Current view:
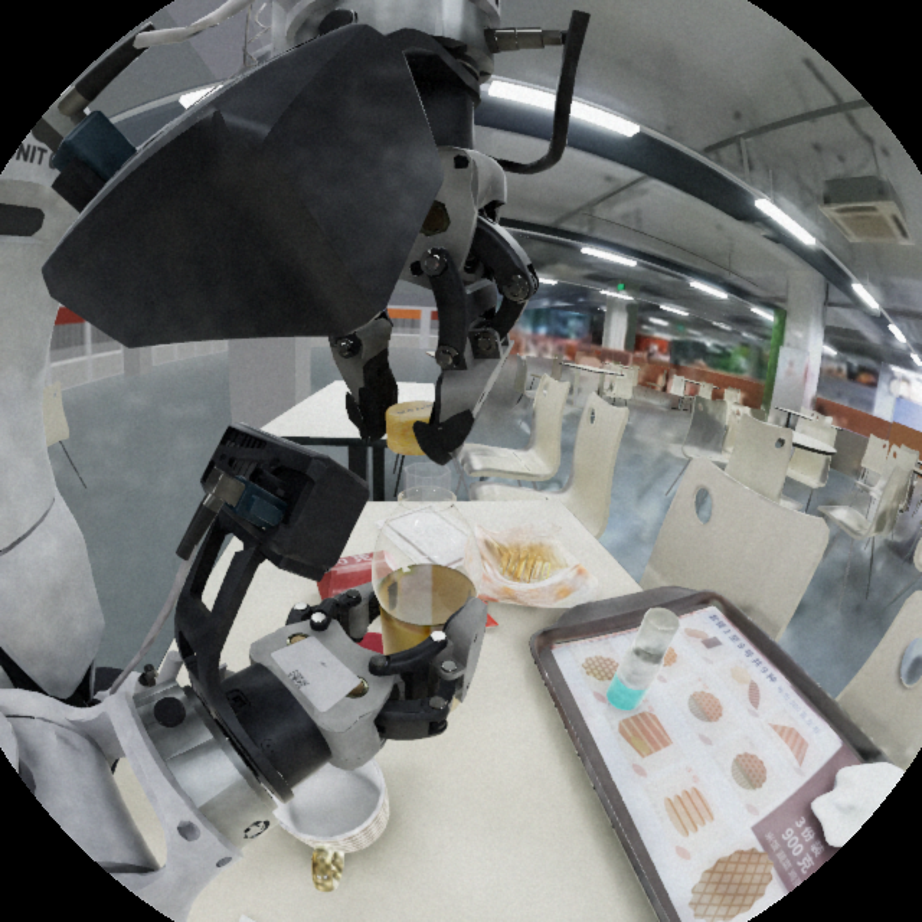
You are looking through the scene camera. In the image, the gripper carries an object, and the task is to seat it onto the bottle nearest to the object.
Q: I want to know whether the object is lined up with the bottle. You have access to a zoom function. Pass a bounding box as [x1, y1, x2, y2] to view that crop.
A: [360, 340, 510, 490]
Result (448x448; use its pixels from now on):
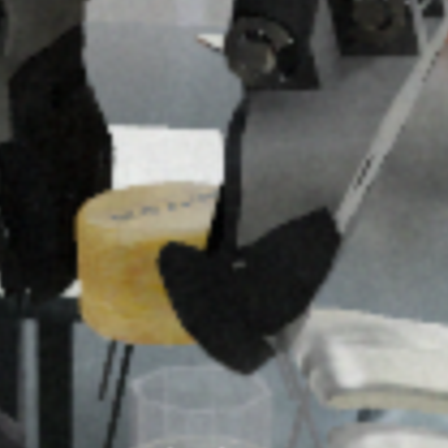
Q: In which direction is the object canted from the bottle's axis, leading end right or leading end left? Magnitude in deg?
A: right, 3°
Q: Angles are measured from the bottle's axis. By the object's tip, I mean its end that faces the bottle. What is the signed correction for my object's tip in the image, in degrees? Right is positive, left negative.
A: -3°
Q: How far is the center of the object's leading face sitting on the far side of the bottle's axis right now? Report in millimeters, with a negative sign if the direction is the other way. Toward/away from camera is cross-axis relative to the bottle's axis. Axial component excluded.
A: -3.0
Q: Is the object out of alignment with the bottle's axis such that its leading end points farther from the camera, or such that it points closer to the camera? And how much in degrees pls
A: farther, 6°
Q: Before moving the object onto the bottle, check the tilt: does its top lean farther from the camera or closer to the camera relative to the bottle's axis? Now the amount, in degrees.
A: closer, 6°
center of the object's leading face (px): (172, 308)
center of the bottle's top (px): (200, 387)
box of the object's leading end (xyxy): [81, 274, 264, 346]
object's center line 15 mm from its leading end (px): (168, 218)
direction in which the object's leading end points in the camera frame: [0.00, 0.90, 0.43]
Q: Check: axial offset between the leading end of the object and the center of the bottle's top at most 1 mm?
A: no
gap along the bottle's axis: 14.4 mm
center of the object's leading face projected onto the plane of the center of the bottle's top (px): (171, 393)
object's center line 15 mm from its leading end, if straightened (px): (174, 215)
